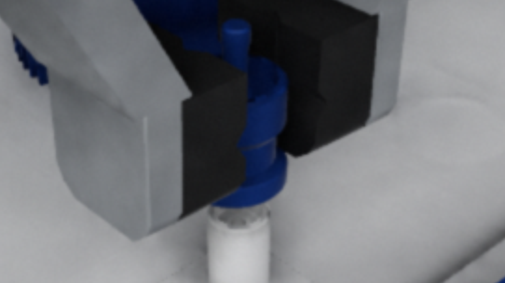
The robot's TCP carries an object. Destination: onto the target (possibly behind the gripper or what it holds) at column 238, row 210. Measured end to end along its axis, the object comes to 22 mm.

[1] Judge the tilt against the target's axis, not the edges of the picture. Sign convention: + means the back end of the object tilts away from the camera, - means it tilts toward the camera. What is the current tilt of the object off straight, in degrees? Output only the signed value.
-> +3.2
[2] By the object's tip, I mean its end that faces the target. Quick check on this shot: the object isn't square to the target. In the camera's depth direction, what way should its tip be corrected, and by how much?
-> Away from the camera, 3.2°
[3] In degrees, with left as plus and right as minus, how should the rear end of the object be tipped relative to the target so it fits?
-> +1.8°
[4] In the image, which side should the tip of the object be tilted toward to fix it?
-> Right
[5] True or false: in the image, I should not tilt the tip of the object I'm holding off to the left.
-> True
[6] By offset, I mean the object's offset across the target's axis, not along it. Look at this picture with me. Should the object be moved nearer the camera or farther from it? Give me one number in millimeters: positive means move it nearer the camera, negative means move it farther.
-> -2 mm
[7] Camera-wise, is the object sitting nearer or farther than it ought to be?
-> nearer
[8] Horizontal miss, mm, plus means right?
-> -1 mm
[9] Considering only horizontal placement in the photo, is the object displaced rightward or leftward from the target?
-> It's displaced leftward.
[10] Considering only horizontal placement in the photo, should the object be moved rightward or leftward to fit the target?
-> It should be moved rightward.
